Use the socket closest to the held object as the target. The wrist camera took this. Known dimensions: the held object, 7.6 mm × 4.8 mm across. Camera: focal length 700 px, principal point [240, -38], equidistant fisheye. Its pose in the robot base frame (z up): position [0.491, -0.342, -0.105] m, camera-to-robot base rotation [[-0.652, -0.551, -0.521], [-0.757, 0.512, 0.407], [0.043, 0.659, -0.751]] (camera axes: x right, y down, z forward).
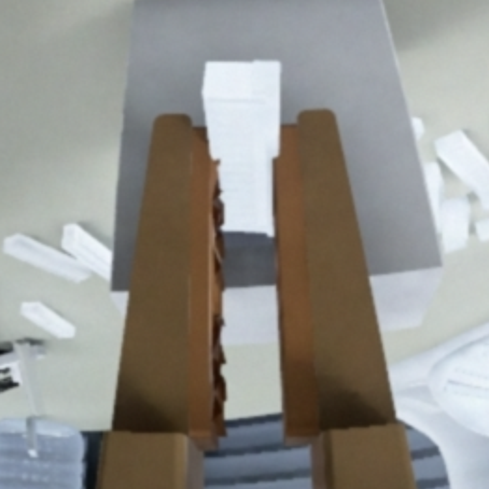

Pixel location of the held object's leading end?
[249, 220]
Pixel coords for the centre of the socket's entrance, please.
[237, 225]
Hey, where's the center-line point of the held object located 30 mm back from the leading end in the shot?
[241, 84]
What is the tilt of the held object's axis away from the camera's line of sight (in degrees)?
27°
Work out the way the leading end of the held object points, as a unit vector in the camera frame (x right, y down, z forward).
[0.04, 0.74, 0.67]
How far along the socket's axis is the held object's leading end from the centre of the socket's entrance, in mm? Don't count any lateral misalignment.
7.7 mm
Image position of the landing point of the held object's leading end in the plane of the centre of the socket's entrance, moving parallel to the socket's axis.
[253, 244]
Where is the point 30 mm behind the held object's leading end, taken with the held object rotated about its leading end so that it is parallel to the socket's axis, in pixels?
[232, 83]
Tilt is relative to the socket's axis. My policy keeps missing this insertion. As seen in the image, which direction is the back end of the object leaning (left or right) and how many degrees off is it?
Right, 2 degrees
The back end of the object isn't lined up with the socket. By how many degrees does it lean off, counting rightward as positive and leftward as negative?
+2°
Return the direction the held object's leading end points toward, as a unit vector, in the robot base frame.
[-0.78, 0.62, -0.01]
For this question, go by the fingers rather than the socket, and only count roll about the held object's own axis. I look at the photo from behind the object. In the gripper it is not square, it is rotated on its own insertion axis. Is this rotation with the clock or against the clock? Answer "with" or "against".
with
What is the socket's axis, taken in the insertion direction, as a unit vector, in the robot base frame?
[-0.80, 0.60, 0.00]
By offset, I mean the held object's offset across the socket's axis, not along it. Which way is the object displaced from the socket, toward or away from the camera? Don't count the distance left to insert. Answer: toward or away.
toward
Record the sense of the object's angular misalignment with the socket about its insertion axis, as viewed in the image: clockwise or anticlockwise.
clockwise
